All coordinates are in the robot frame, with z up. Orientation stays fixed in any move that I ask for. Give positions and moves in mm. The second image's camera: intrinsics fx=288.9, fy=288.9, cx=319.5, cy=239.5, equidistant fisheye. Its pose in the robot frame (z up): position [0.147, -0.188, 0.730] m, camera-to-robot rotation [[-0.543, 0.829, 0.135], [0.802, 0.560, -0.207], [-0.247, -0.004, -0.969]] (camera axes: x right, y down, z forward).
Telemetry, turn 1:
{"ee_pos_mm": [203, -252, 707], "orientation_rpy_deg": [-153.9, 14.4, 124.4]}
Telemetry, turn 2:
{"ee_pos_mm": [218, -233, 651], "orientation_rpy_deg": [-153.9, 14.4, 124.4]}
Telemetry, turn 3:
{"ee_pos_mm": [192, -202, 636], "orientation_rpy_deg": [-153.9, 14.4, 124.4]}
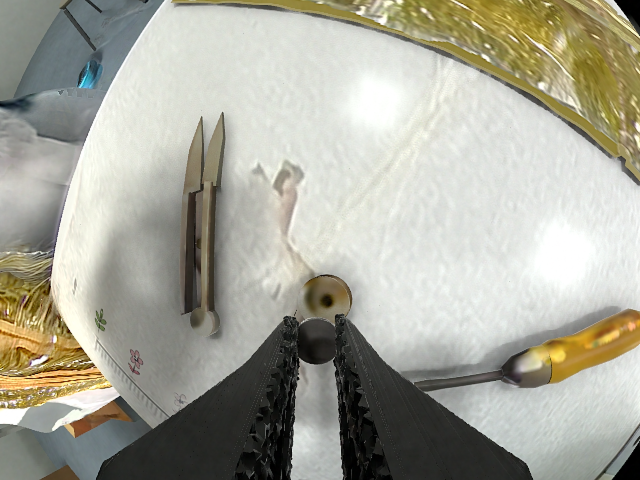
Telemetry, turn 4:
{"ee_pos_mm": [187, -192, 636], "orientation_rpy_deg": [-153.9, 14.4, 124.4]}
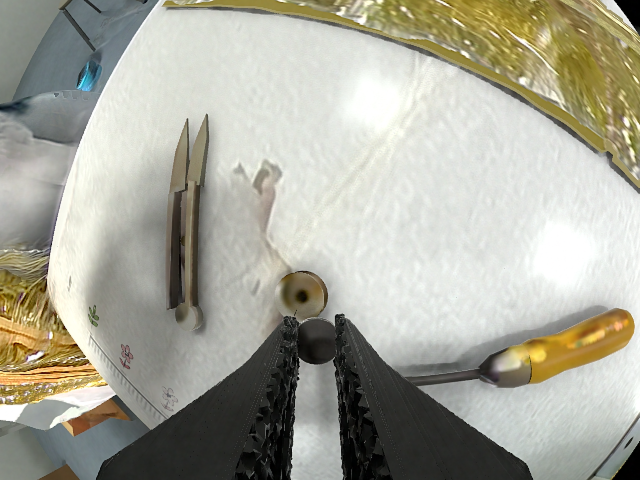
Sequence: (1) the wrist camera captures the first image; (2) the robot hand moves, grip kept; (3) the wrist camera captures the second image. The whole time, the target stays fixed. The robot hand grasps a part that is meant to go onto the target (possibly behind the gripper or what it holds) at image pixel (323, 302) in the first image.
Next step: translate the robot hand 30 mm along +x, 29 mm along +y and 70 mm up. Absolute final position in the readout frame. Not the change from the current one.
[217, -163, 706]
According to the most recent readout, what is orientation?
[-153.9, 14.4, 124.4]
